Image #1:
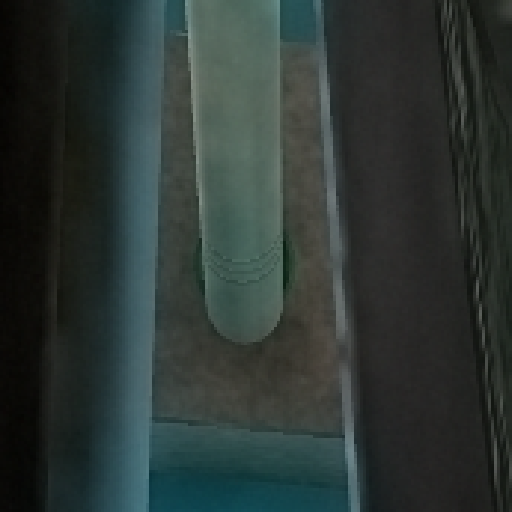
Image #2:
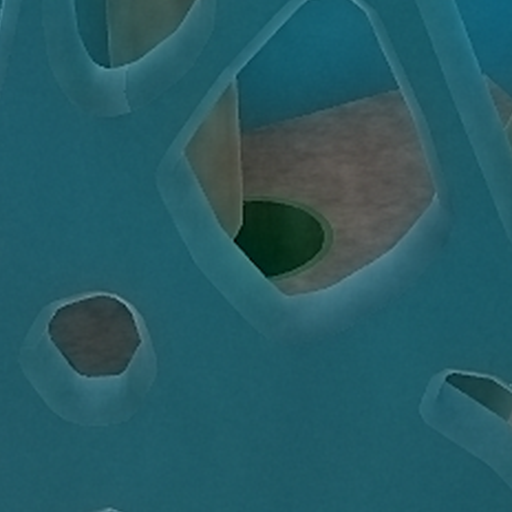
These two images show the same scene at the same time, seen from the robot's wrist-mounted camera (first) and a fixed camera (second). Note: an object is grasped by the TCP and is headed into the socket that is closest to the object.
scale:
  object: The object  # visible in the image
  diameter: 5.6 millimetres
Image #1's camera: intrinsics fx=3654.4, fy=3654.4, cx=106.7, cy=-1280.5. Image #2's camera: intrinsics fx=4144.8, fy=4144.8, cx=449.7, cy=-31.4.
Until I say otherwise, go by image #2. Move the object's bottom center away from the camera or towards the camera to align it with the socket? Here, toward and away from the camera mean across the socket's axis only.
away
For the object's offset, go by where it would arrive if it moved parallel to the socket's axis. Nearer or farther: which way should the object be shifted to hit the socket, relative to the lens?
Farther
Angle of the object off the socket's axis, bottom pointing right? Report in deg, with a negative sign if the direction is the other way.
0
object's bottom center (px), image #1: [244, 307]
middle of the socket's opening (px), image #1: [245, 264]
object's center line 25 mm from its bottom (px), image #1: [241, 215]
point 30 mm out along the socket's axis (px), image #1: [233, 148]
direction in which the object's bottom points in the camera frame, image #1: [0.04, 0.60, 0.80]
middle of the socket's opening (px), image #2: [250, 239]
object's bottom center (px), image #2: [183, 238]
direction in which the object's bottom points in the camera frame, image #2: [0.02, 0.87, 0.48]
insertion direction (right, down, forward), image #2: [0.03, 0.88, 0.47]
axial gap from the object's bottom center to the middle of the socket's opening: 1 mm
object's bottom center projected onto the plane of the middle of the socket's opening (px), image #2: [185, 262]
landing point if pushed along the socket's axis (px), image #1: [245, 312]
